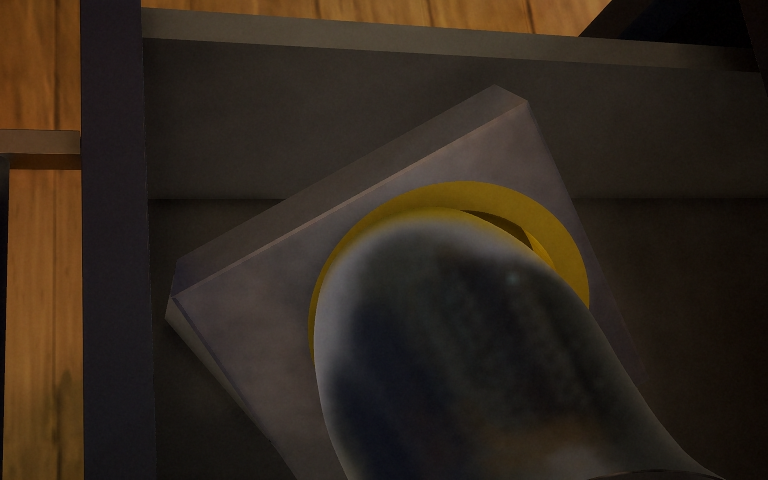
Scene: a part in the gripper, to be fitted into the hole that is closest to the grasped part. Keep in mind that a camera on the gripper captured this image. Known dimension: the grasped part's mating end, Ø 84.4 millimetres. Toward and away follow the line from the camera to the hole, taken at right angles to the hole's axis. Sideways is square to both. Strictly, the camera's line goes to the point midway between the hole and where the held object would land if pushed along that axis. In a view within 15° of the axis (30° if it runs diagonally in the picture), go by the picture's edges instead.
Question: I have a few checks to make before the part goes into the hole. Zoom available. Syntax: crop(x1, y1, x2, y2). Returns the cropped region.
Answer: crop(170, 30, 620, 480)
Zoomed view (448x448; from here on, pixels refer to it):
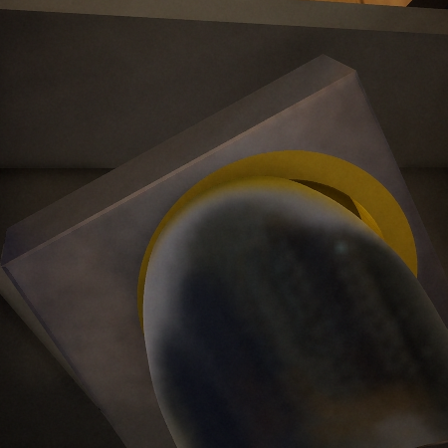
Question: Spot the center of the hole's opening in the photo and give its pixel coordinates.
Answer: (281, 289)
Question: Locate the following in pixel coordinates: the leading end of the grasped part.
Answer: (253, 278)
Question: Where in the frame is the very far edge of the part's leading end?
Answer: (300, 358)
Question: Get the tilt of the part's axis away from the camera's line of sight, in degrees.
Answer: 27°
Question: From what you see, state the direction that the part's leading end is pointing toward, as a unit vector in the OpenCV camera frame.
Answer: [-0.17, -0.32, 0.93]
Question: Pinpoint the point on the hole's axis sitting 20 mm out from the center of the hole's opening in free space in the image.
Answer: (295, 314)
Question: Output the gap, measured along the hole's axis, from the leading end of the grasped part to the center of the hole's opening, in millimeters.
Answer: 1.9 mm
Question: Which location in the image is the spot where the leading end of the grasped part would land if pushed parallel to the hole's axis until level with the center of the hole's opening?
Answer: (252, 276)
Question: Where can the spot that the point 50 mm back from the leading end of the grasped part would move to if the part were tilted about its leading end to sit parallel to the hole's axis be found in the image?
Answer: (290, 345)
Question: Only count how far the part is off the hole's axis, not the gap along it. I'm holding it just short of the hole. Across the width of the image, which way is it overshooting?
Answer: To the left.
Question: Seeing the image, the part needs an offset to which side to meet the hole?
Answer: The right
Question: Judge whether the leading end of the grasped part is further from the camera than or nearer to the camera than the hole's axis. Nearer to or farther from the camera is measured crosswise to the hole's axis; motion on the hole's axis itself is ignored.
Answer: Nearer
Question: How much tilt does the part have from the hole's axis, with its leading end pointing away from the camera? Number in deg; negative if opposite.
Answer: 1
